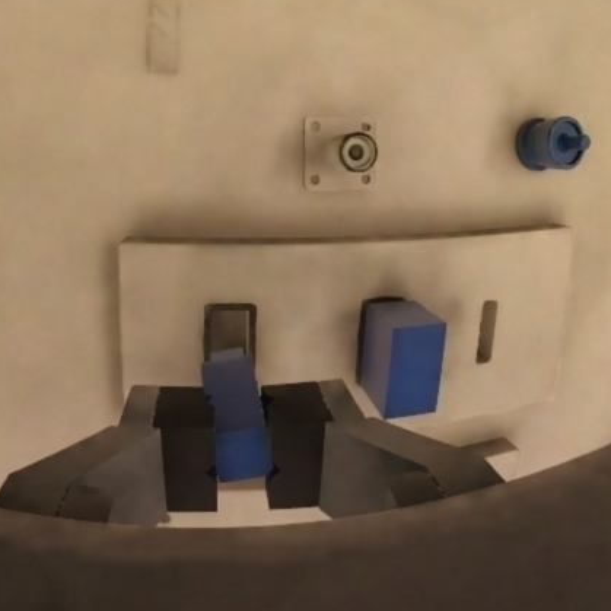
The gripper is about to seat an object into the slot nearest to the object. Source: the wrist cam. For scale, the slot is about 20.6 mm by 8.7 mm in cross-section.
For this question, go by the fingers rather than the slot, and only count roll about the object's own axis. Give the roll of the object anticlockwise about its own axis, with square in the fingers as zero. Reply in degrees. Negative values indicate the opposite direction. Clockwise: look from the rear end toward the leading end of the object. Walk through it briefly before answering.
Across its leading end, its midline runs from (219, 392) to (250, 386)
Square in the fingers, that would run from (218, 389) to (250, 388)
So it's rolled about 10° anticlockwise
Answer: 10
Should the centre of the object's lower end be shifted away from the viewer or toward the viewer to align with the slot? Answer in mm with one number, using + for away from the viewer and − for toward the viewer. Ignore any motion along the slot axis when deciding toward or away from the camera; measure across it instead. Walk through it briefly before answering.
Leading end at (234, 389), slot at (229, 352)
Gap along the axis ≈ 11.7 mm
Pushed straight in, it lands at (232, 367)
Its miss has a component of 15.1 px away from the viewer
Scale that way ≈ 3.92 px/mm
Offset = 15.1 / 3.92 = 3.9 mm
Answer: -3.9
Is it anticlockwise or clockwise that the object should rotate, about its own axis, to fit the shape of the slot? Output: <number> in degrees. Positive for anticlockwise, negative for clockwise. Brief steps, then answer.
Across its leading end, its midline runs from (219, 392) to (250, 386)
Matched to the slot, that would run from (218, 389) to (250, 389)
So it's rolled about 11° anticlockwise
Answer: -11
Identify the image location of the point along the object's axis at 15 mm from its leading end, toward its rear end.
(238, 422)
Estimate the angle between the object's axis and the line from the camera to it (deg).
25
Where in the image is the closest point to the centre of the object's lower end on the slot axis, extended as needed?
(231, 373)
